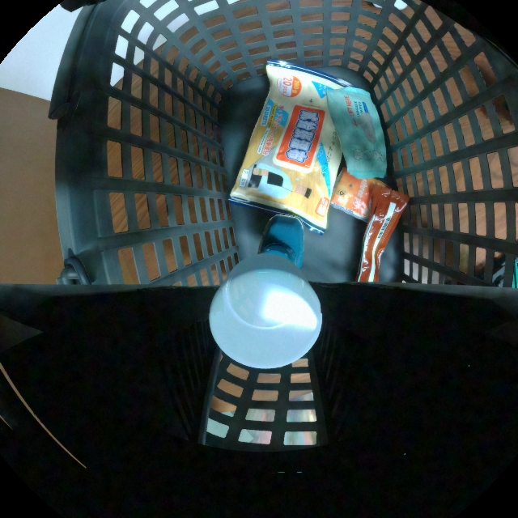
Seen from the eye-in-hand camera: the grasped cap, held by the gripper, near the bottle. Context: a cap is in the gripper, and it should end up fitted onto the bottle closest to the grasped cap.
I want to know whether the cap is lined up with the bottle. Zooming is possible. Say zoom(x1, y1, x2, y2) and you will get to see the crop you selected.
zoom(160, 220, 320, 380)
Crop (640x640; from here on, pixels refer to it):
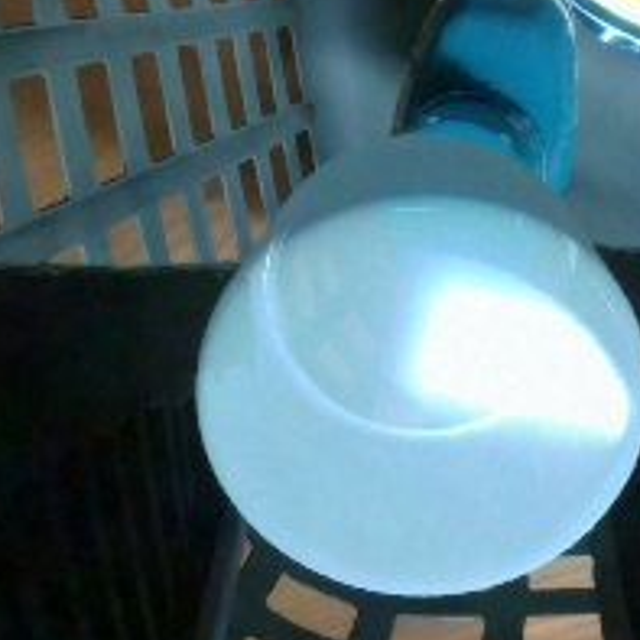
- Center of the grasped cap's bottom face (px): [424, 296]
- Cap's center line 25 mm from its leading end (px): [422, 412]
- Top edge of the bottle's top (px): [453, 121]
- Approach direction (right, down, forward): [0.19, -0.19, 0.96]
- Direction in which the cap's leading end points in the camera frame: [0.03, -0.19, 0.98]
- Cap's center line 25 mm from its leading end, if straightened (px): [367, 412]
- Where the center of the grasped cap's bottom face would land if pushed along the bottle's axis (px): [485, 167]
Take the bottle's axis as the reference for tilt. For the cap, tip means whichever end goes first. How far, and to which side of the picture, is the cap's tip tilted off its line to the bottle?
9.2° to the left
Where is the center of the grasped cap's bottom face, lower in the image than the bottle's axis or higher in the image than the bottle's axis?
Higher
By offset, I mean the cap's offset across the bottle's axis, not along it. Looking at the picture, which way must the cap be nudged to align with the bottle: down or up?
Down
